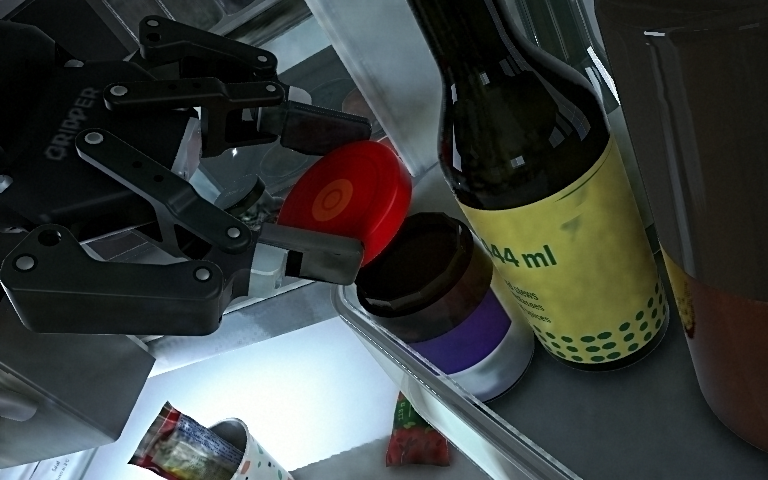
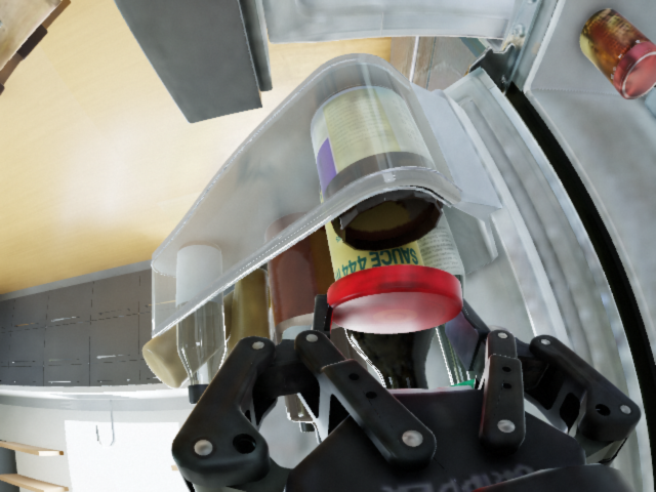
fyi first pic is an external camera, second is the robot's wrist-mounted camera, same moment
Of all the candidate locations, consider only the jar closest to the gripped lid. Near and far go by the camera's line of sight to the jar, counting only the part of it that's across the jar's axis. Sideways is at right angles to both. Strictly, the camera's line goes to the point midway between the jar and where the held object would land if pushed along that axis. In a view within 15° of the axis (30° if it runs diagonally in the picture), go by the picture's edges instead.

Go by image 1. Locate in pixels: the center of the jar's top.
(405, 253)

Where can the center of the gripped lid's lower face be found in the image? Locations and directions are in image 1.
(347, 214)

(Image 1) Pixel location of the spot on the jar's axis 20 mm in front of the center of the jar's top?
(385, 223)

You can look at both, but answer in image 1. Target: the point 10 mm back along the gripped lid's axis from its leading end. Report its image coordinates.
(333, 201)

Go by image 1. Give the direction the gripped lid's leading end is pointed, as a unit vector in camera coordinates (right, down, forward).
[0.54, 0.51, 0.67]

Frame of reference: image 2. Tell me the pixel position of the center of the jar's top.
(393, 228)

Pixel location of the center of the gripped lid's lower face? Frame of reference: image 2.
(394, 294)

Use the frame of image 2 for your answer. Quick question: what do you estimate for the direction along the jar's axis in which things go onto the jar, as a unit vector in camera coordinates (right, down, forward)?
[-0.17, -0.88, 0.44]

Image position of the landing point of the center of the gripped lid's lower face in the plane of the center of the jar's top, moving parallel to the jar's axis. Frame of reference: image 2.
(375, 224)

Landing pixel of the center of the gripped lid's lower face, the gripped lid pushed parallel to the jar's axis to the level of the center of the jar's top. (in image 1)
(390, 273)

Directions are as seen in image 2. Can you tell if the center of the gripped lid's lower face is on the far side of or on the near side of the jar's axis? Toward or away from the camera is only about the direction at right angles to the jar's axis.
near side

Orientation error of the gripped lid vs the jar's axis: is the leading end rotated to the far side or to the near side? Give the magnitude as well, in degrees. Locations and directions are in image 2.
far side, 7°

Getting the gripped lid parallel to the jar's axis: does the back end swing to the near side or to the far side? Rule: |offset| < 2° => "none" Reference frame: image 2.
far side

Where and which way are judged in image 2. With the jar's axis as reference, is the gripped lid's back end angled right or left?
left

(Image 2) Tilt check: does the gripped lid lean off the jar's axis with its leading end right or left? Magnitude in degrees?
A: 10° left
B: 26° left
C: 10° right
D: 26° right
C

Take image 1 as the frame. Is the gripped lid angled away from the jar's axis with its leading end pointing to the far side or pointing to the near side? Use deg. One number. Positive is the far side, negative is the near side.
9
